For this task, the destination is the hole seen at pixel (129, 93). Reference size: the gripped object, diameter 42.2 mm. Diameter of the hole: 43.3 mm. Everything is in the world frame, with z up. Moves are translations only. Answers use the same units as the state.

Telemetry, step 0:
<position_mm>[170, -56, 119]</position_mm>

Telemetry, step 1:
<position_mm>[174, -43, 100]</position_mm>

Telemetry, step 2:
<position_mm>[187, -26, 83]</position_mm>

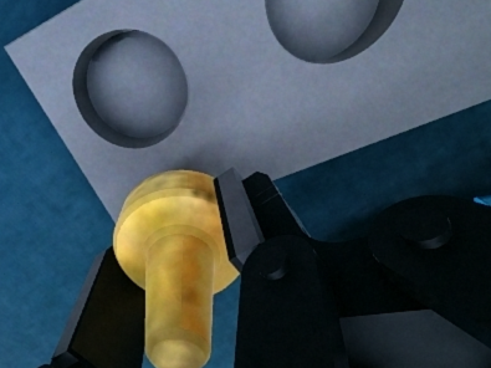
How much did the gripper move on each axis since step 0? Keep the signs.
[17, 30, -36]
